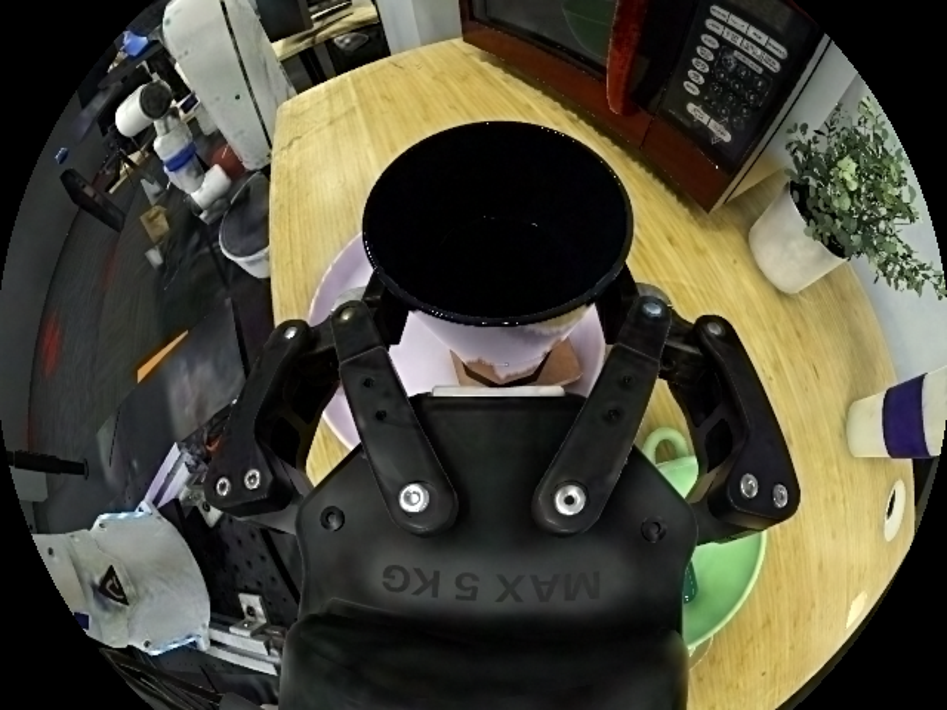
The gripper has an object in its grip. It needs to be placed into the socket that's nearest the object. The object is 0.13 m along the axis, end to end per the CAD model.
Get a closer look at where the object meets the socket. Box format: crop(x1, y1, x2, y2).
crop(390, 120, 720, 450)
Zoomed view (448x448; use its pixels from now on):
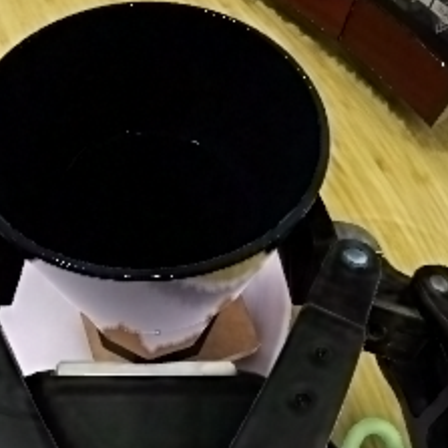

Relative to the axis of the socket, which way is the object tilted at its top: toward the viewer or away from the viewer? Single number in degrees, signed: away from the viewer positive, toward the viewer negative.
0

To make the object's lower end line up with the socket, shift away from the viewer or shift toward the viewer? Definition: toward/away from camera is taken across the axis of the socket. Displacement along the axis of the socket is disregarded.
Away

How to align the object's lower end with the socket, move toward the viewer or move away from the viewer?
Away

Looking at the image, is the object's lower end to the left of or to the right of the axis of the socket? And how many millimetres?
0.4 mm left
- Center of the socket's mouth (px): (154, 304)
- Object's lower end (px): (153, 302)
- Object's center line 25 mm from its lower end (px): (152, 283)
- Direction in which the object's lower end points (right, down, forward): [0.10, 0.27, 0.96]
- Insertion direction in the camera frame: [0.10, 0.26, 0.96]

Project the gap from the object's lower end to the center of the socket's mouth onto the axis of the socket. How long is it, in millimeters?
Unclear at this size: about 17 to 41 mm. A closer look would settle it.
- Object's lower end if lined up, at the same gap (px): (153, 288)
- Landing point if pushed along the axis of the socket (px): (153, 317)
